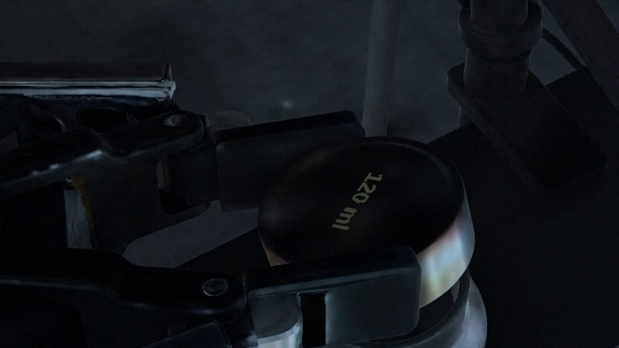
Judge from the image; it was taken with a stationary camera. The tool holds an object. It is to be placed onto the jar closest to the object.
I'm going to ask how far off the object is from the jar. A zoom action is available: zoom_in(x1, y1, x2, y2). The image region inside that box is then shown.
zoom_in(240, 28, 560, 348)
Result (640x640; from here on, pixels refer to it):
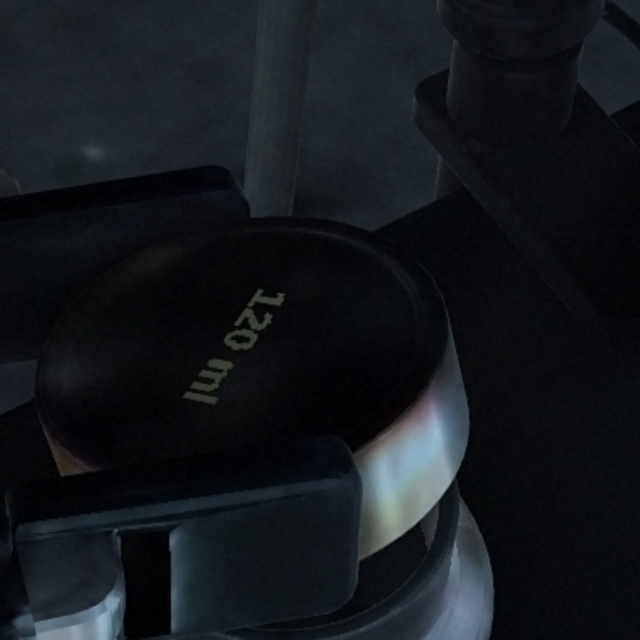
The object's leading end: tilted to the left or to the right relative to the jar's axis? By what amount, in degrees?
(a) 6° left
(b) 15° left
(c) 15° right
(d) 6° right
c
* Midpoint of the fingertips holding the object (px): [312, 368]
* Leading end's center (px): [265, 443]
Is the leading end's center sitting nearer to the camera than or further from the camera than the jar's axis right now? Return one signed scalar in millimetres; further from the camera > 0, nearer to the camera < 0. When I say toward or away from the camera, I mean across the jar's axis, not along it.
-0.4
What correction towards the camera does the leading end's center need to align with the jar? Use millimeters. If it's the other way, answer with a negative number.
-0.4
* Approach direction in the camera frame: [0.01, 0.62, 0.78]
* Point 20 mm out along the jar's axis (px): [275, 386]
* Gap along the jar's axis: 8.8 mm
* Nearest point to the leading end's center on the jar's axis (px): [271, 441]
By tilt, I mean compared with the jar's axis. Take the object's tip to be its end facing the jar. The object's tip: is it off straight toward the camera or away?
Toward, by 10°.
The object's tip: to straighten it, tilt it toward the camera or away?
Away, by 10°.
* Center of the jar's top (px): [269, 482]
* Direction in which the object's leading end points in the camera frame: [0.25, 0.74, 0.63]
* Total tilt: 18°
